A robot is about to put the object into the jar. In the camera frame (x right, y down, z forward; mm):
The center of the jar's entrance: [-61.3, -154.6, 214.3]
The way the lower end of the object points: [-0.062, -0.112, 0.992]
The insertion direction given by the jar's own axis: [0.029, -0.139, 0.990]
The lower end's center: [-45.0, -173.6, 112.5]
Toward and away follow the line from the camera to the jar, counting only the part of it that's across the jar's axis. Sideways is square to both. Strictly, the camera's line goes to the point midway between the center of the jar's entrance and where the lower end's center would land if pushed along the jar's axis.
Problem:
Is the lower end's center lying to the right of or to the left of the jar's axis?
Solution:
right

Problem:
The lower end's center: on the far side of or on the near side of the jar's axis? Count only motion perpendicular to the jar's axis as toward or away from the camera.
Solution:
far side

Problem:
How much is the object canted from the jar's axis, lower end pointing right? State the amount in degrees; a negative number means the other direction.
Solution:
-5
